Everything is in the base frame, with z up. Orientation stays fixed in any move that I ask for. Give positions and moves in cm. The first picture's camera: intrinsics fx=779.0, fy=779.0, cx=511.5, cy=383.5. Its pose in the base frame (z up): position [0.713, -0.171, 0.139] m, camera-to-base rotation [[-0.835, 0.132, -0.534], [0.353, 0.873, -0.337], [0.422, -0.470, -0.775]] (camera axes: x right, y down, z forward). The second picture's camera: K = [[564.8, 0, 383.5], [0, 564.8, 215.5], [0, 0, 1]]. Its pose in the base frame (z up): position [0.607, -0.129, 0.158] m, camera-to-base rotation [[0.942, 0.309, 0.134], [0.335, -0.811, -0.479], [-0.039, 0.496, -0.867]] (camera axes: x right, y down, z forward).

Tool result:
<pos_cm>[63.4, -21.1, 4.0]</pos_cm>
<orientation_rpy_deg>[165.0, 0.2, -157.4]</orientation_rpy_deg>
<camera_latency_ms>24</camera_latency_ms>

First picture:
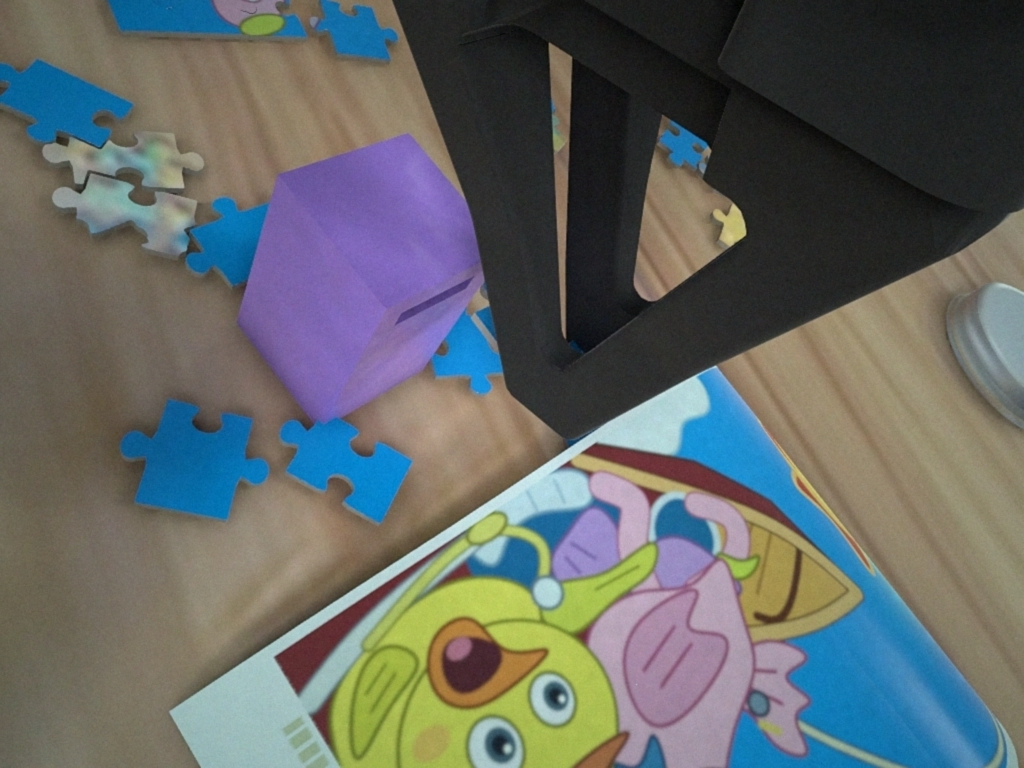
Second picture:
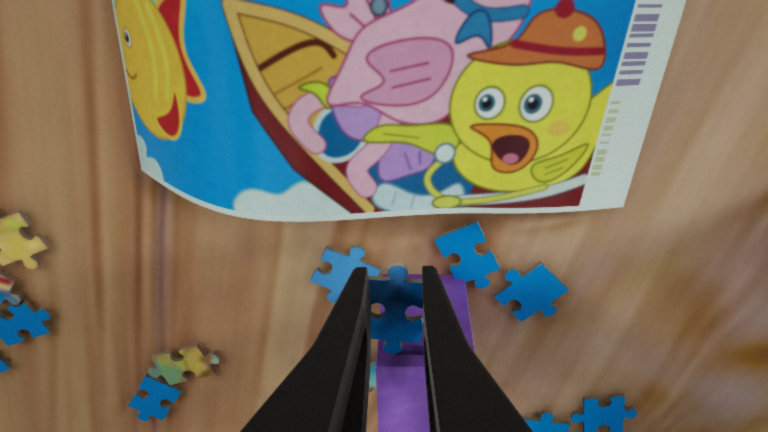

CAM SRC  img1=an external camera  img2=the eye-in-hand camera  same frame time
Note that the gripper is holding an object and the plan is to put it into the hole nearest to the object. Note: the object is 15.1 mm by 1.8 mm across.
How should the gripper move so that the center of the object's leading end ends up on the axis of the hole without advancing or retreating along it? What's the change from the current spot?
[0.9, 0.3, -0.3]
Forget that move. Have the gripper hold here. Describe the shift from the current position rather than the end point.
[0.0, 0.0, 0.0]
